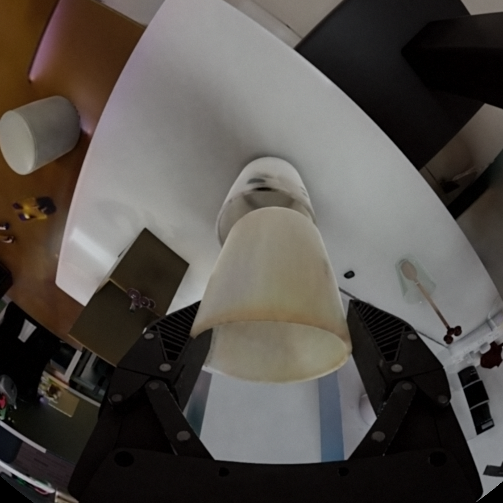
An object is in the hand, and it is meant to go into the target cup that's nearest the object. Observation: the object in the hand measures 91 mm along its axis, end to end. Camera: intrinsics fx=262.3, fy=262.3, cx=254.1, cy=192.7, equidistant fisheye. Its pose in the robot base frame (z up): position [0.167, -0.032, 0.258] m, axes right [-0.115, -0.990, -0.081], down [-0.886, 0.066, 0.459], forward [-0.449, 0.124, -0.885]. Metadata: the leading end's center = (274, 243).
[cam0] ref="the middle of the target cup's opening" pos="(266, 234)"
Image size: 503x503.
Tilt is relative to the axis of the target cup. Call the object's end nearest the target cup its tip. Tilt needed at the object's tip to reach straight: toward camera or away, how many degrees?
Away, 2.9°
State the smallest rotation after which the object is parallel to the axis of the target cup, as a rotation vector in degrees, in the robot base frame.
[1, 3, 0]
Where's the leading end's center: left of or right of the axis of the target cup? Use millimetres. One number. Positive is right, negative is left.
7
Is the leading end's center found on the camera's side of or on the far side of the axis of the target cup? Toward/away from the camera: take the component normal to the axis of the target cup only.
Camera's side
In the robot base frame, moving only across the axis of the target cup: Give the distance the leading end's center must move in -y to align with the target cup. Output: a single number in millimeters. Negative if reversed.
-7
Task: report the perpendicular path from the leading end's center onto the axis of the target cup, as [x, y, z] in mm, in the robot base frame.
[-3.2, 7.2, 0.0]
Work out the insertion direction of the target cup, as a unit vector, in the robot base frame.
[0.00, 0.00, -1.00]
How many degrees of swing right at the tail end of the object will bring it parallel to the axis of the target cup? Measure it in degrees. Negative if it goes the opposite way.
0.3
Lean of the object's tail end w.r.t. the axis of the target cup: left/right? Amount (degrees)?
Left, 0.3°
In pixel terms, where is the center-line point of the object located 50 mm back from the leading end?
(272, 297)
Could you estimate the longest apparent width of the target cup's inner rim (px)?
96 px
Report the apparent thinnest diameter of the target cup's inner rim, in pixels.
78 px
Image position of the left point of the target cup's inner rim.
(218, 232)
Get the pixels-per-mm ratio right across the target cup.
1.3
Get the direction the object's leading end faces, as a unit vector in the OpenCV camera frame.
[0.09, -0.50, 0.86]
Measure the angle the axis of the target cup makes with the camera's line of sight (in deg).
36.5°
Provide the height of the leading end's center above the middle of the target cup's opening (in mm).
15 mm
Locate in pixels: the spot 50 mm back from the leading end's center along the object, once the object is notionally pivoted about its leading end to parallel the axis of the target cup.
(273, 295)
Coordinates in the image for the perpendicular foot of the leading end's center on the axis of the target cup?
(265, 246)
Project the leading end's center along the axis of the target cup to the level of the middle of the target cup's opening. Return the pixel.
(275, 231)
